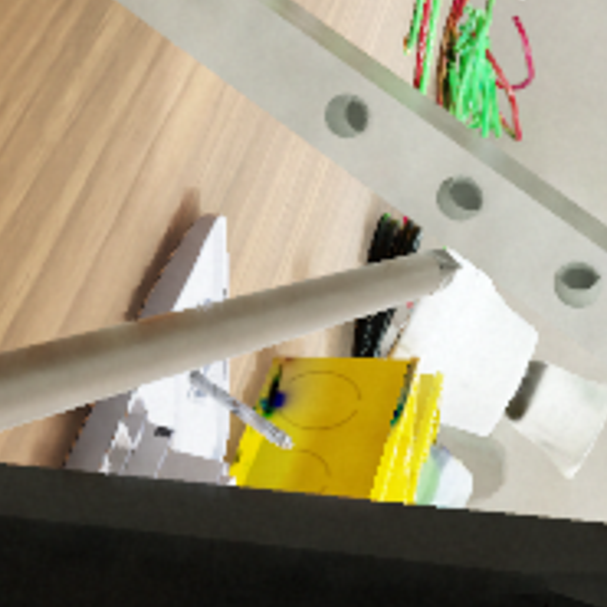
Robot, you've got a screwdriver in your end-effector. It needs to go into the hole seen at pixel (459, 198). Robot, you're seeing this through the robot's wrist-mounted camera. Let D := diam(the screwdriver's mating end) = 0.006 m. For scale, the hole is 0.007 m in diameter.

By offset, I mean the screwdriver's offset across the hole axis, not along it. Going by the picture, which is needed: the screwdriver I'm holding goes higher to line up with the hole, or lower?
higher

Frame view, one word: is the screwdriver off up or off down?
down

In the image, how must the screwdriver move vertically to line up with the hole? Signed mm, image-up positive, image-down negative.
+8.8 mm

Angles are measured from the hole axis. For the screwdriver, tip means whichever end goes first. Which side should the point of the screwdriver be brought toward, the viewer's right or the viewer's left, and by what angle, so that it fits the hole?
The viewer's left, 13.3°

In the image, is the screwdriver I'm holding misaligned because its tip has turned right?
Yes
